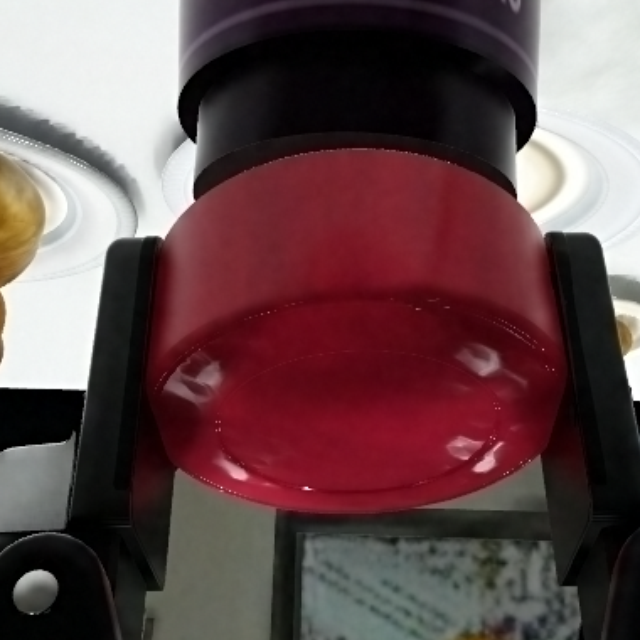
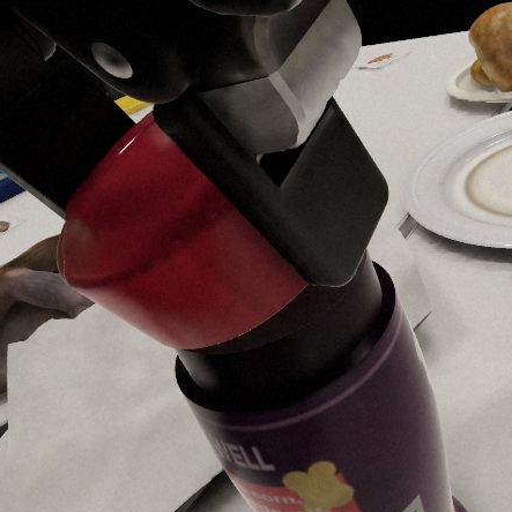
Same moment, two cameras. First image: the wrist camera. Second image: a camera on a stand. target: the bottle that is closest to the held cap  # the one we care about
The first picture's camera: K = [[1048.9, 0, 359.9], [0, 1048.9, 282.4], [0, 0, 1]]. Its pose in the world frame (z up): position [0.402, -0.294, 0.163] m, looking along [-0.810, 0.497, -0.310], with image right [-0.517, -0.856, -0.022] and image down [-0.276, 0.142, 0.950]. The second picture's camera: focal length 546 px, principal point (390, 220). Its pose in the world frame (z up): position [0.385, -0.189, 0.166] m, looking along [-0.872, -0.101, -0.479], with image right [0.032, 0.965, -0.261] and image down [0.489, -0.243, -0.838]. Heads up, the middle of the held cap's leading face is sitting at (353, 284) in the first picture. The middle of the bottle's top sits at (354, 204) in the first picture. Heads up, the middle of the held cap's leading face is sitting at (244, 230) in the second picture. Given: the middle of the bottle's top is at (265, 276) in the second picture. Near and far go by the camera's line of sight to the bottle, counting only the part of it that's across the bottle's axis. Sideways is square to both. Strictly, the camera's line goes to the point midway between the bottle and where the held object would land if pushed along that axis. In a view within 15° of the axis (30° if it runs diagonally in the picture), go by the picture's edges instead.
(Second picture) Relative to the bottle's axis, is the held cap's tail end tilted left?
yes
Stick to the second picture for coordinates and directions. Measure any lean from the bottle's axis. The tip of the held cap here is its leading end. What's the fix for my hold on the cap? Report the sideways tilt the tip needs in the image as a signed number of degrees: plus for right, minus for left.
-18°
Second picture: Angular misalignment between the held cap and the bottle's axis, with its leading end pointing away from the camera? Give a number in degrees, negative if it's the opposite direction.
9
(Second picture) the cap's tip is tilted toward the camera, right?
no
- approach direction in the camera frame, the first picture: [0.02, -0.95, 0.31]
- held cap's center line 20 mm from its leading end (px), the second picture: (169, 158)
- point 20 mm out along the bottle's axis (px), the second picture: (224, 190)
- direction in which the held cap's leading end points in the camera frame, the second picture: [0.45, 0.61, 0.65]
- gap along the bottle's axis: 11 mm
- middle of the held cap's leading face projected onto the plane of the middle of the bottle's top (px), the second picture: (266, 275)
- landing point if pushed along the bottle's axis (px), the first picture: (355, 205)
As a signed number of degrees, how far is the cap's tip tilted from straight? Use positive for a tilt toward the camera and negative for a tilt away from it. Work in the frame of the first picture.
-20°
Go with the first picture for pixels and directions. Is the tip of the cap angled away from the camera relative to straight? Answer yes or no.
yes
